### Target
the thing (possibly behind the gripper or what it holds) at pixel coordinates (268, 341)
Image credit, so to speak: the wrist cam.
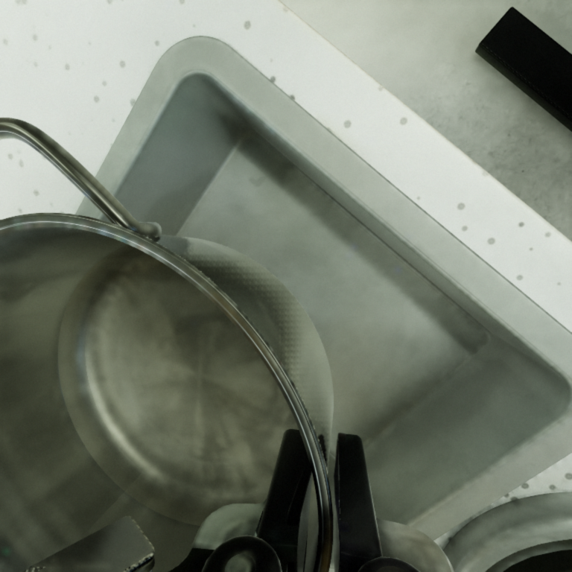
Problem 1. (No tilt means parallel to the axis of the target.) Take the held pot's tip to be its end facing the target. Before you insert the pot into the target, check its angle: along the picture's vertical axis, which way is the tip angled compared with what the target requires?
Down
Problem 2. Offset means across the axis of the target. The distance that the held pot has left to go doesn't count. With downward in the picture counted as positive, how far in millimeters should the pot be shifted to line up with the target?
-5.3 mm
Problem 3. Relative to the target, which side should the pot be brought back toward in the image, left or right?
Right
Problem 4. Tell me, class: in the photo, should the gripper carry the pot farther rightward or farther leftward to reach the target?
It should carry it farther rightward.
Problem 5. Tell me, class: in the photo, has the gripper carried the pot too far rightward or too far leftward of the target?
It has carried it too far leftward.
